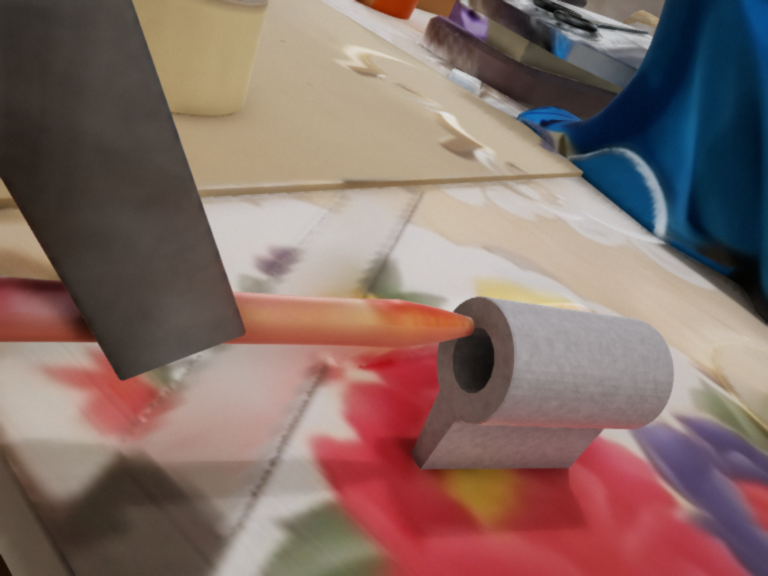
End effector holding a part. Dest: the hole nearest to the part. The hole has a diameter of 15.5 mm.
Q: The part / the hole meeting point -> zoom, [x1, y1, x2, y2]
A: [280, 250, 520, 490]
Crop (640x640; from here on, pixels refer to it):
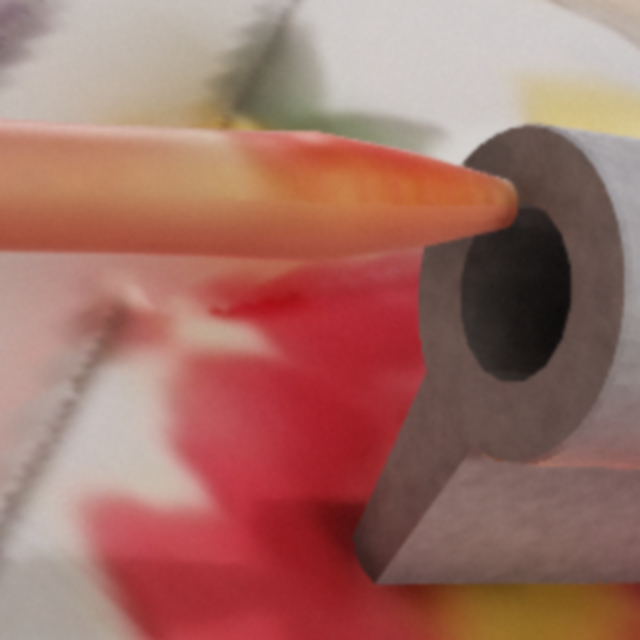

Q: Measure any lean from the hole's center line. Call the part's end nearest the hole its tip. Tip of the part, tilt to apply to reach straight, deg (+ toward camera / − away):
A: 1.7°

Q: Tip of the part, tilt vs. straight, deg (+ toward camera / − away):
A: -1.7°

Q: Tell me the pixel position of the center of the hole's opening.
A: [513, 291]

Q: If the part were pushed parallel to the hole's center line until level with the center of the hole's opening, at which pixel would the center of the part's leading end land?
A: [514, 205]

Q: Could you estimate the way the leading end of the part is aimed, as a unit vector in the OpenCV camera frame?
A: [0.85, 0.06, 0.53]

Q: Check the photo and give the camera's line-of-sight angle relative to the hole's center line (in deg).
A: 52.4°

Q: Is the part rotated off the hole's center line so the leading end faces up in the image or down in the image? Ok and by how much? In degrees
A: up, 3.8°

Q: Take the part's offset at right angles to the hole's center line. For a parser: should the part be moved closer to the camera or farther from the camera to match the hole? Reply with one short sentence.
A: It should be moved closer to the camera.

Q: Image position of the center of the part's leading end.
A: [502, 204]

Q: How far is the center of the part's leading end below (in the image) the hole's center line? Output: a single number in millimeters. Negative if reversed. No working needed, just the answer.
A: -7

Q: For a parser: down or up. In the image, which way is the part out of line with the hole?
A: up

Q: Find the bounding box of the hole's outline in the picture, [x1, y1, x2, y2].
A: [460, 202, 571, 382]

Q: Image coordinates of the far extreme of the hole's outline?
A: [460, 284]
